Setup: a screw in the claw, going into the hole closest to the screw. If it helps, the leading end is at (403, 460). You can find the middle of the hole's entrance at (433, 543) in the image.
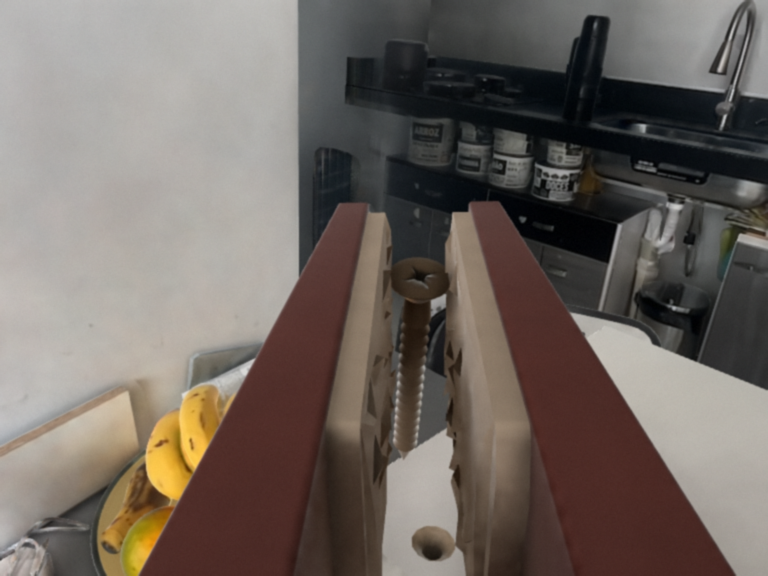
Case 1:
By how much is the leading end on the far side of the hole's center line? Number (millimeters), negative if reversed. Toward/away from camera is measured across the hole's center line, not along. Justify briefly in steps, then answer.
Leading end at (403, 460), hole at (433, 543)
Gap along the axis ≈ 21.6 mm
Pushed straight in, it lands at (394, 560)
Its miss has a component of 23.0 px to the near side
Scale that way ≈ 4.73 px/mm
Offset = 23.0 / 4.73 = 4.9 mm
Answer: -4.9
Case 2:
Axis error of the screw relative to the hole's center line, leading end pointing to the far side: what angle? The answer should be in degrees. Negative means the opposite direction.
16
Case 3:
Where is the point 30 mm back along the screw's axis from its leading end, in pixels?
(416, 318)
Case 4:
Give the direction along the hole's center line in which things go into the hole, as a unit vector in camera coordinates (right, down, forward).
[-0.06, 0.91, 0.42]
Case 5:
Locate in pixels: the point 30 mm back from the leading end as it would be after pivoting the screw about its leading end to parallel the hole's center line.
(419, 282)
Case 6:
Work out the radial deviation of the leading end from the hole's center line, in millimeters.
8.0 mm
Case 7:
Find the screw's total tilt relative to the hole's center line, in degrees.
16°
